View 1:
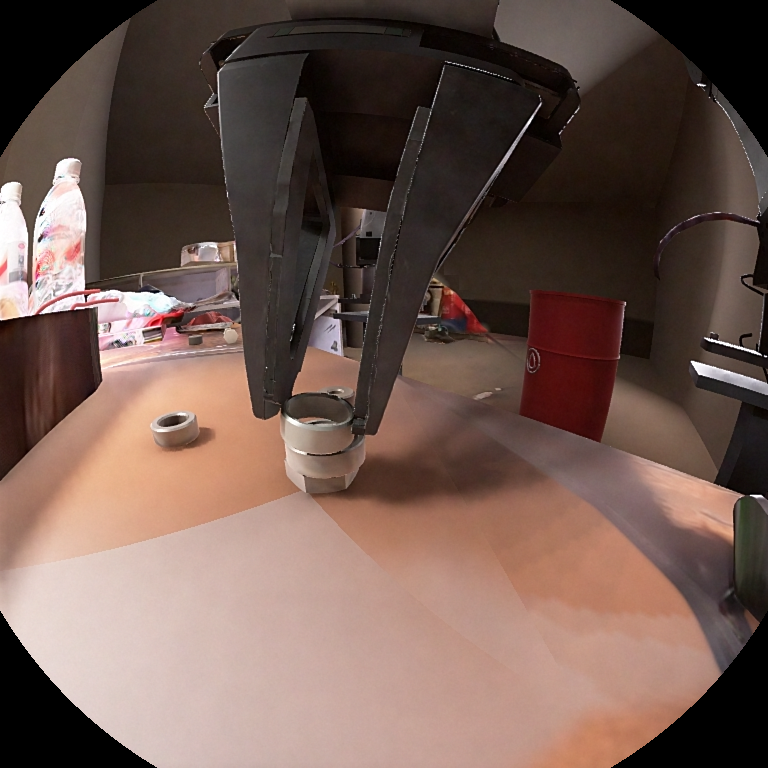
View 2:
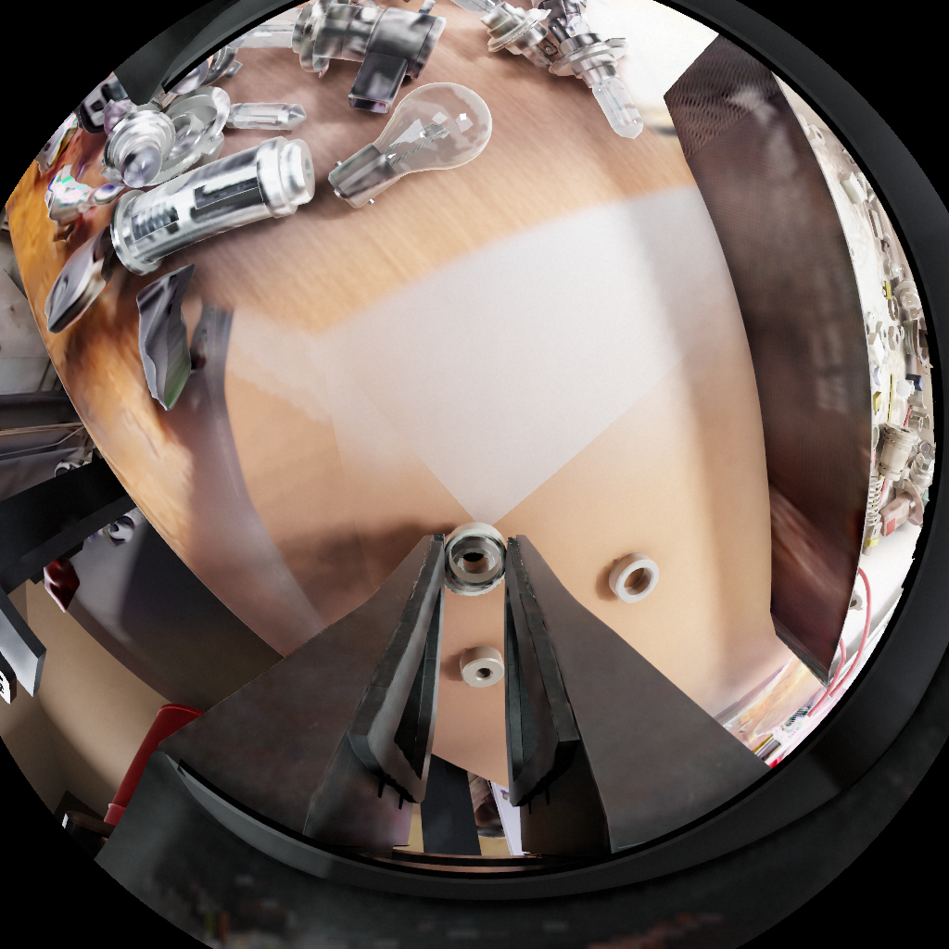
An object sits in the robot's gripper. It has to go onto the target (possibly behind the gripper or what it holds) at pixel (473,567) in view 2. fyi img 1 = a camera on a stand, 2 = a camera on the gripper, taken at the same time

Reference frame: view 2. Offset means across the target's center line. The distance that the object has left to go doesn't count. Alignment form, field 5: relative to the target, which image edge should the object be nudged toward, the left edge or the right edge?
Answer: Left edge
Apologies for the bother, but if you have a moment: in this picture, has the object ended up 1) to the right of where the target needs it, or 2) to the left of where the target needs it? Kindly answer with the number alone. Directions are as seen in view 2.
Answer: 1
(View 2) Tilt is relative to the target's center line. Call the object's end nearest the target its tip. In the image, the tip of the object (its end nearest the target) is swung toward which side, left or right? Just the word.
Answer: right
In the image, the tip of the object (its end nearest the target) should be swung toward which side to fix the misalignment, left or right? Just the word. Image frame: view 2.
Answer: left
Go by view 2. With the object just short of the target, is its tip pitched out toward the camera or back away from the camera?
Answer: Back away from the camera
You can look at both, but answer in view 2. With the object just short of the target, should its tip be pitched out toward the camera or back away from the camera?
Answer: Out toward the camera
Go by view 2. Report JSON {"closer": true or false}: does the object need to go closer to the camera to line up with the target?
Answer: {"closer": false}
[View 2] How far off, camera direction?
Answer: 7.4 mm too close to the camera.
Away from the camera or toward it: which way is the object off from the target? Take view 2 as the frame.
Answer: toward
